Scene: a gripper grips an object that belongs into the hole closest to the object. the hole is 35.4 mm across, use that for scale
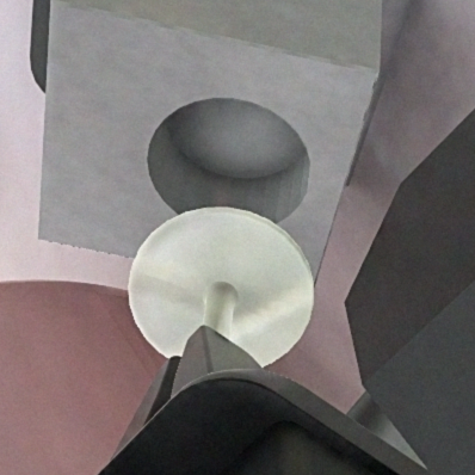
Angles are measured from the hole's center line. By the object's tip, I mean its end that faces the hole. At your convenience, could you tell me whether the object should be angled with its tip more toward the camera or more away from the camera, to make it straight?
Toward
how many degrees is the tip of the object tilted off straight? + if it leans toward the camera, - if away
-15°
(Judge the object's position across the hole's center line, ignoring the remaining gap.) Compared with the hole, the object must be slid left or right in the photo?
Left
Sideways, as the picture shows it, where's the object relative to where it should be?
Too far right
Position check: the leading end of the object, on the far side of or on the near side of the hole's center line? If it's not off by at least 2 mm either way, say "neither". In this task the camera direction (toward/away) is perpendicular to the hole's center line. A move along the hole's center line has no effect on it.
neither
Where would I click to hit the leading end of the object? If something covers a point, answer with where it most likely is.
(221, 291)
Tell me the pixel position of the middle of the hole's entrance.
(228, 168)
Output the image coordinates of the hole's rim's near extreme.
(241, 99)
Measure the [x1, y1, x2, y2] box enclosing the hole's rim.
[147, 98, 310, 232]
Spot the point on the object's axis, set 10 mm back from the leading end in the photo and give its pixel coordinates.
(218, 316)
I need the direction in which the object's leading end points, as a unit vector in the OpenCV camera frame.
[0.03, -0.48, 0.88]
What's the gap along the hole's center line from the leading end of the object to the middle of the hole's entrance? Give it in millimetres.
39.4 mm
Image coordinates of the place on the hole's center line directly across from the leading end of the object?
(204, 291)
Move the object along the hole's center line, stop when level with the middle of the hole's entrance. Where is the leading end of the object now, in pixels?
(243, 168)
